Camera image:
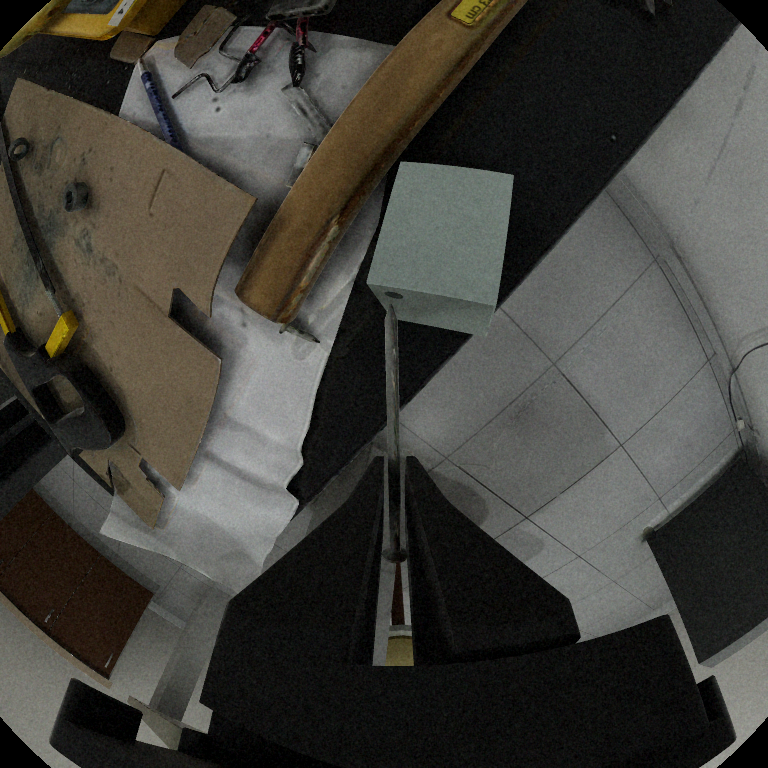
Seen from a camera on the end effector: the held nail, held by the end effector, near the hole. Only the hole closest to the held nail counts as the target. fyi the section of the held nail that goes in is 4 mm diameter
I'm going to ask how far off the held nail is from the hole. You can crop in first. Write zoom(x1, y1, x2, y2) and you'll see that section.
zoom(310, 270, 430, 390)
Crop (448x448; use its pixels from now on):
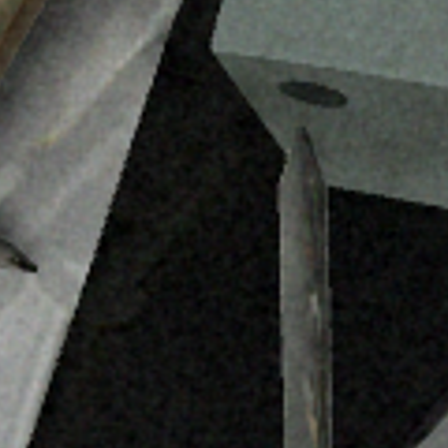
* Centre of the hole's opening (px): (313, 94)
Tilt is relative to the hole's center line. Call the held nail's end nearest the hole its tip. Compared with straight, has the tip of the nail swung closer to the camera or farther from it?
closer
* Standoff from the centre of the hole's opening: 2.4 mm
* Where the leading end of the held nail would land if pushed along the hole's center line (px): (307, 100)
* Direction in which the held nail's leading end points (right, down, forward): [-0.02, -1.00, -0.08]
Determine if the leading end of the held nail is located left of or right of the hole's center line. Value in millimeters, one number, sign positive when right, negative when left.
-0.3
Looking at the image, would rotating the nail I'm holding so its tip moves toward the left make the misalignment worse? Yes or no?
Yes
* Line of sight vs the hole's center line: 72.9°
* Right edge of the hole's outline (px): (349, 102)
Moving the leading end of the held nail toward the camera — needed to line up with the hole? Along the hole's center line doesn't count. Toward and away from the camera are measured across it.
Yes
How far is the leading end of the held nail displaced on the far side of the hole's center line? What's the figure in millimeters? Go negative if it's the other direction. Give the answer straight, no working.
+2.1
